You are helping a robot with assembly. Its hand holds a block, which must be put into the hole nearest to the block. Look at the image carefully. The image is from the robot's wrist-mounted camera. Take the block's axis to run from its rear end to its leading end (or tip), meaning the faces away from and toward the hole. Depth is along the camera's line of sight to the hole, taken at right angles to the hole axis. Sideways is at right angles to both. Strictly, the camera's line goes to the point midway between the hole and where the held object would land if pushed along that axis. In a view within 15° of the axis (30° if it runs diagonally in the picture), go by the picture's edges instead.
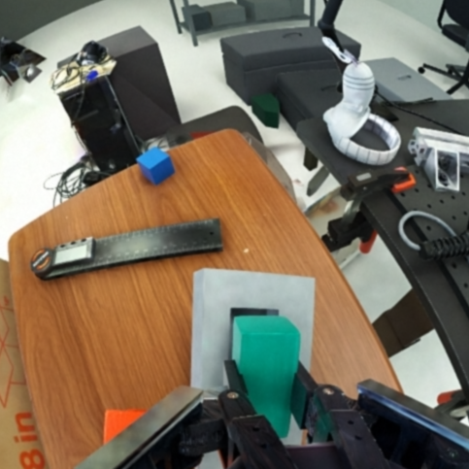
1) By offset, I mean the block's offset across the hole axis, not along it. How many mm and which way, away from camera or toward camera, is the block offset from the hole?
2.1 mm toward the camera.
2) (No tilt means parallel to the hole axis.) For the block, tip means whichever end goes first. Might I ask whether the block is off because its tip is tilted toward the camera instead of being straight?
No
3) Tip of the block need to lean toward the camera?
Yes
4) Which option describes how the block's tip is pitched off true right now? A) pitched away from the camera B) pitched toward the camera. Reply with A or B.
A
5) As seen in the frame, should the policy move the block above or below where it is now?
Above
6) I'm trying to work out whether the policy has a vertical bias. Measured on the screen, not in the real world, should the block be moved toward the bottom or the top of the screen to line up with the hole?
Top
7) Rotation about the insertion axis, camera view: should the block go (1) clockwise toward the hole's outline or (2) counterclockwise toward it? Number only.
1
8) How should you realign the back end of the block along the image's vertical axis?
Tilt it up
